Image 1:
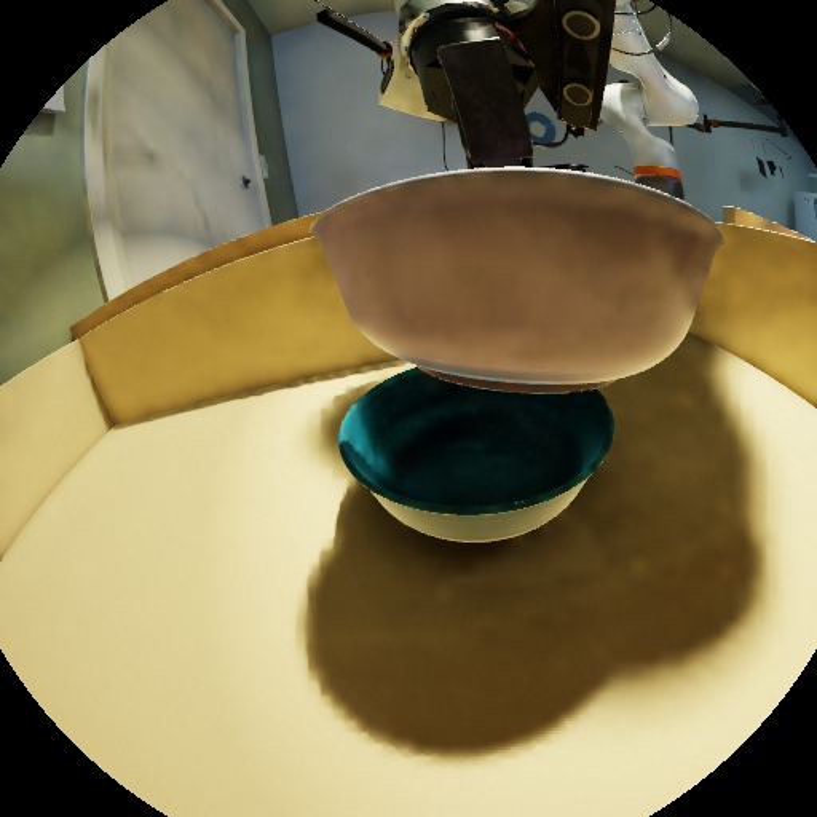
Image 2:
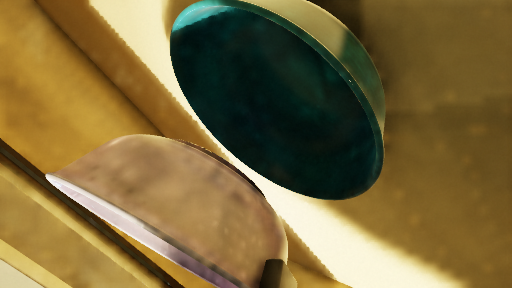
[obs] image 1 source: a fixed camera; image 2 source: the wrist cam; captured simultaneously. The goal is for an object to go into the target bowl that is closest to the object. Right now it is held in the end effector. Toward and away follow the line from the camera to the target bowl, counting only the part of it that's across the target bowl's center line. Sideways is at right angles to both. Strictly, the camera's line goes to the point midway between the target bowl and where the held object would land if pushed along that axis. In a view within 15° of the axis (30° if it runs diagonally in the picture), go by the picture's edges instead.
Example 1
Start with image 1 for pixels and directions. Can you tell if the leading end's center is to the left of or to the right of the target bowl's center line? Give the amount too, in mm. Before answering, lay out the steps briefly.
Leading end at [517, 356], target bowl at [475, 407]
Gap along the axis ≈ 30.6 mm
Pushed straight in, it lands at [517, 435]
Its miss has a component of 41.6 px to the right
Scale that way ≈ 2.52 px/mm
Offset = 41.6 / 2.52 = 16.5 mm
Final answer: 16.5 mm right

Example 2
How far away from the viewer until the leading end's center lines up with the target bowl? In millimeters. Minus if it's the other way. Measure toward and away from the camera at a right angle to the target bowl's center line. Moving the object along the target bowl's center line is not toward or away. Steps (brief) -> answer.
Image 1: leading end at [517, 356], target bowl at [475, 407]
Image 2: leading end at [212, 179], target bowl at [260, 121]
Let g be the gap along the axis, d the offset away from image 1's camera, and s the offset to the right in image 1
s ≈ 16.6 mm
In image 1 it looks 15.2 mm out along the axis: 0.87 g + 0.5 d - 0.03 s = 15.2
In image 2 it looks 40.2 mm out along the axis: 0.86 g - 0.41 d + 0.29 s = 40.2
Solving: g = 30.7 mm, d = -22.0 mm
Final answer: 22.0

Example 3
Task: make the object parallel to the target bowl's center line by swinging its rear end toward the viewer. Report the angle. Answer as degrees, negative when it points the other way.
7
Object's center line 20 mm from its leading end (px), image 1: [518, 294]
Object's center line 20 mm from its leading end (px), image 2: [191, 212]
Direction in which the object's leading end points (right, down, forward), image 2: [0.45, -0.76, 0.47]
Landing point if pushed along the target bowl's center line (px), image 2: [246, 140]
